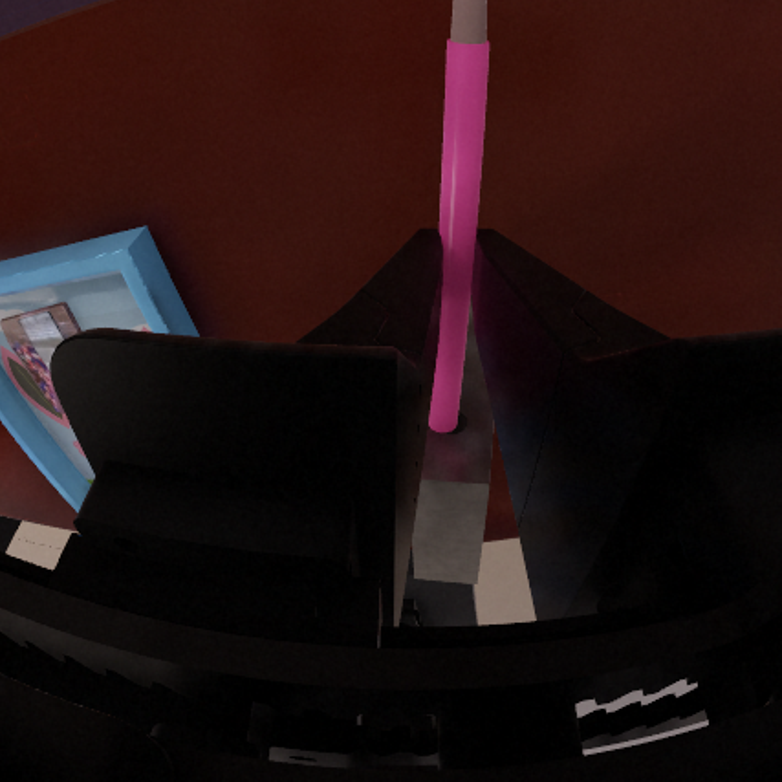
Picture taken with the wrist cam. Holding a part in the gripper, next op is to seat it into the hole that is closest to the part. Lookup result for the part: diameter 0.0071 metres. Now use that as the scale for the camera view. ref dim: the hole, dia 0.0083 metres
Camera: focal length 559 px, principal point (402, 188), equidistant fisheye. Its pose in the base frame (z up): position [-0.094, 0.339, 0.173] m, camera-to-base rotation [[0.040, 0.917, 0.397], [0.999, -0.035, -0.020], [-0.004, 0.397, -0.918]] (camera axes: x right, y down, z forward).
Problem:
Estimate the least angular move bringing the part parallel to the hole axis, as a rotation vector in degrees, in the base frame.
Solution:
[0, -1, 3]
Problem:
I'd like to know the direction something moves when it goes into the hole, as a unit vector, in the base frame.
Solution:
[1.00, 0.00, 0.00]
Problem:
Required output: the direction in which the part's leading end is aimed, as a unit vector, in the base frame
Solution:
[1.00, -0.05, -0.01]
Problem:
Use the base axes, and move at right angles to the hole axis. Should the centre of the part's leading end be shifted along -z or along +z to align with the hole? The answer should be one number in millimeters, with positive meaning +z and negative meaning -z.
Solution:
-1.7
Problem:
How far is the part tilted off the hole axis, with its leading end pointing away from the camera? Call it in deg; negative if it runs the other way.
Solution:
1
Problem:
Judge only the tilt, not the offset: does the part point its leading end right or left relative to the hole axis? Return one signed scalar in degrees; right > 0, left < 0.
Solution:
-3
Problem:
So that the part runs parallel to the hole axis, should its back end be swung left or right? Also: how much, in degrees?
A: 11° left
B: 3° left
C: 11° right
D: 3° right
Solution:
B
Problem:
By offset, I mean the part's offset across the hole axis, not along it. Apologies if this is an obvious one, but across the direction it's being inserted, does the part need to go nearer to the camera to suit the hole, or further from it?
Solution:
further
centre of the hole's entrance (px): (450, 422)
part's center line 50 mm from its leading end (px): (456, 245)
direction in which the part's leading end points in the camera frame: [-0.02, 0.91, 0.41]
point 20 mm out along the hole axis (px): (451, 363)
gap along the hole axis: 2.1 mm
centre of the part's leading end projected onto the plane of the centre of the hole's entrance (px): (442, 427)
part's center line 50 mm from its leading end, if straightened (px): (442, 243)
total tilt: 3°
